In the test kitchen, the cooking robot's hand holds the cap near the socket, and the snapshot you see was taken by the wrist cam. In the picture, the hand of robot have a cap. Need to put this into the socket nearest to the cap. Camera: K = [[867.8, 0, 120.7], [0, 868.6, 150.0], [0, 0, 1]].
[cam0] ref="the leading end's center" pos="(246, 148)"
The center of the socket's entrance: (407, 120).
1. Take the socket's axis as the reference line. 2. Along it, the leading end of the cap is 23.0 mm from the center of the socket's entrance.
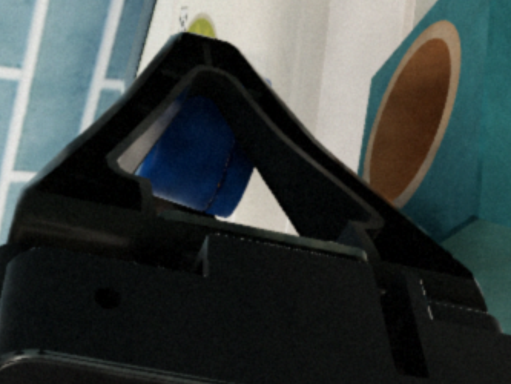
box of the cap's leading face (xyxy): [223, 78, 272, 218]
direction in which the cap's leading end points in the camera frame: [0.96, 0.29, 0.03]
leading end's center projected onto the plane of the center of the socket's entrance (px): (351, 181)

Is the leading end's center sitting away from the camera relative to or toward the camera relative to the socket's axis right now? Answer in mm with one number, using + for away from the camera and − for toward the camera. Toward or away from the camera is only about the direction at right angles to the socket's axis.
21

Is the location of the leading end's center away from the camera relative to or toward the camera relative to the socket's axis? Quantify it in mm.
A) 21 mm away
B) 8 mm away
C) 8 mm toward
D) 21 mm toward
A

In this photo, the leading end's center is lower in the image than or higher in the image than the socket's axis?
lower

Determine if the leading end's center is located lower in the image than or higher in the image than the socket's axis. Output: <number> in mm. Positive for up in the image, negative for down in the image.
-15
